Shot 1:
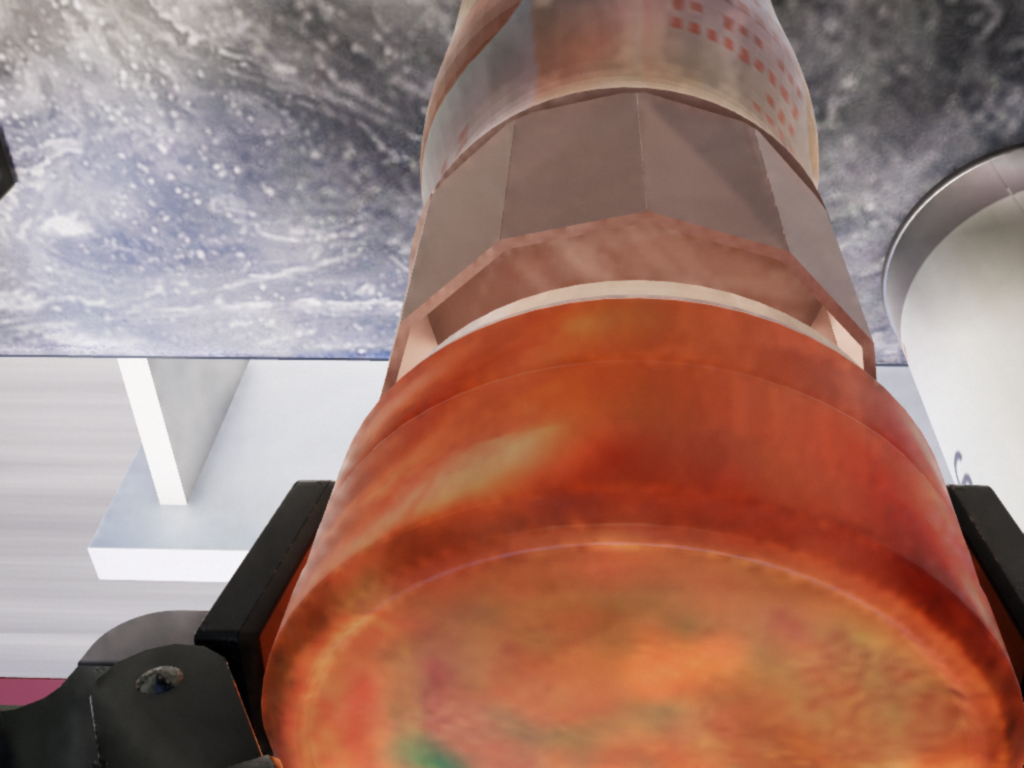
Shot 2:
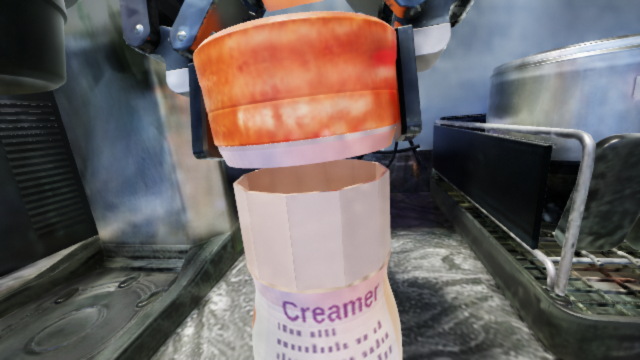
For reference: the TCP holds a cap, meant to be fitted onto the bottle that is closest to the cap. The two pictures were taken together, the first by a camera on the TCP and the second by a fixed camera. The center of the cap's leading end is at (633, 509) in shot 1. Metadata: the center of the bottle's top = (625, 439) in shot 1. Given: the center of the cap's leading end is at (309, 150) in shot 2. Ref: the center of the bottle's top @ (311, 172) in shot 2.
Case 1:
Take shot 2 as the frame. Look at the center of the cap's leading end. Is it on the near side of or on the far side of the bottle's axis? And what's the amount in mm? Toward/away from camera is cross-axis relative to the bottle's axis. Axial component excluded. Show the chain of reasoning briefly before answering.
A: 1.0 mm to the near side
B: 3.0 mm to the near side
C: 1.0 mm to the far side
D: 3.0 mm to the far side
Shot 2: leading end at (309, 150), bottle at (311, 172)
Shot 1: leading end at (633, 509), bottle at (625, 439)
Let g be the gap along the axis, d the offset away from shot 2's camera, and s the offset to the right in shot 2
s ≈ 0.1 mm
In shot 2 it looks 9.2 mm out along the axis: 0.98 g + 0.21 d = 9.2
In shot 1 it looks 8.7 mm out along the axis: 0.64 g - 0.76 d - 0.13 s = 8.7
Solving: g = 10.0 mm, d = -3.0 mm
So: B
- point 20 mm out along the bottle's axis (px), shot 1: (630, 550)
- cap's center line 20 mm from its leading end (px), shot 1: (632, 636)
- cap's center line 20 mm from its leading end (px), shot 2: (303, 99)
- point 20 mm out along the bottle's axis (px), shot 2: (307, 125)
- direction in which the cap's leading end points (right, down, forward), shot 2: [0.12, 0.96, 0.24]
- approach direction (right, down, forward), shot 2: [0.08, 0.97, 0.24]
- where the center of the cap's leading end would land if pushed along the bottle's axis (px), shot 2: (312, 173)
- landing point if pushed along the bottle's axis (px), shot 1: (631, 456)
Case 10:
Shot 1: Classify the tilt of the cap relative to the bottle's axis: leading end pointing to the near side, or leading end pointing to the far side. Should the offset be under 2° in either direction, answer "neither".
neither
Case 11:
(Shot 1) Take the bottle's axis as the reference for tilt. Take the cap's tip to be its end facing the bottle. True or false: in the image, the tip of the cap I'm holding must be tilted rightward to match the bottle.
False
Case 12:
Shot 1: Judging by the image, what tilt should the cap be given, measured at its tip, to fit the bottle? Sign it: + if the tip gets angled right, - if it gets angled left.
-2°
